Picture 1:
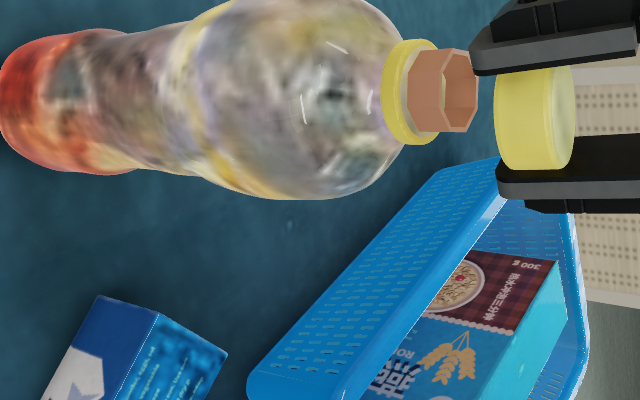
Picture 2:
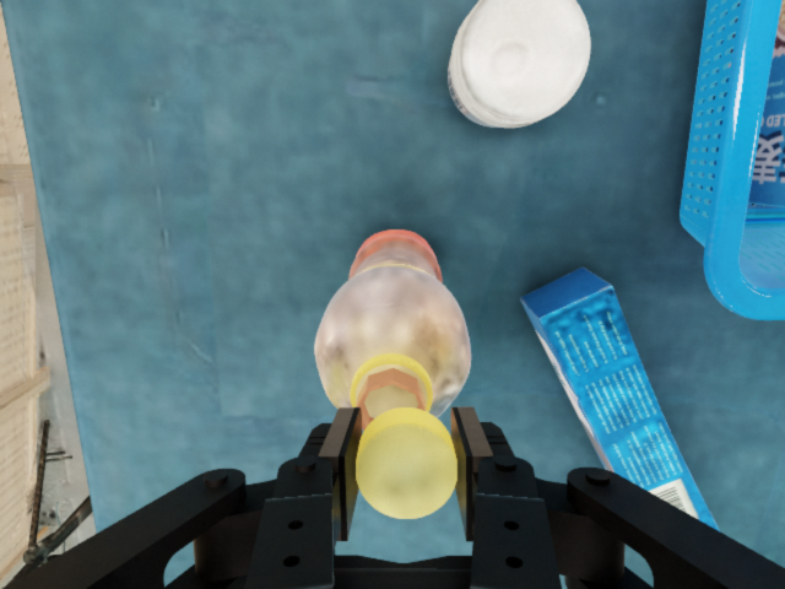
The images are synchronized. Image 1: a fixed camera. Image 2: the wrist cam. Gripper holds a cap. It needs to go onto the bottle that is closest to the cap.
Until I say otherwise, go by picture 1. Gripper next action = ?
Tilt the cap's rear end 3 degrees toward the bottom of the picture and 8 degrees nearer to the camera, pivoting on its leading end. Move the cap 6.3 mm toward the top of the picture and 2.0 mm further from the camera. Then slide it straight on.
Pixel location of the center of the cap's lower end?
(509, 113)
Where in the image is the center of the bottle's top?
(459, 91)
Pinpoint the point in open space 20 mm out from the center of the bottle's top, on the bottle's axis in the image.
(529, 88)
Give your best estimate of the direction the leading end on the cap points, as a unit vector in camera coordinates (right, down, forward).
[-0.85, 0.00, 0.53]
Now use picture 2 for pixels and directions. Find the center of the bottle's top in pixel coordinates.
(390, 412)
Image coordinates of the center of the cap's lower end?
(405, 451)
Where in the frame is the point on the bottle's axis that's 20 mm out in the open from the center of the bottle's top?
(389, 447)
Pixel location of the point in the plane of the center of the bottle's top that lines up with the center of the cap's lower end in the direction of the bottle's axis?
(405, 424)
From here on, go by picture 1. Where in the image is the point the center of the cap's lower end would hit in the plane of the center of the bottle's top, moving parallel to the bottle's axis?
(455, 114)
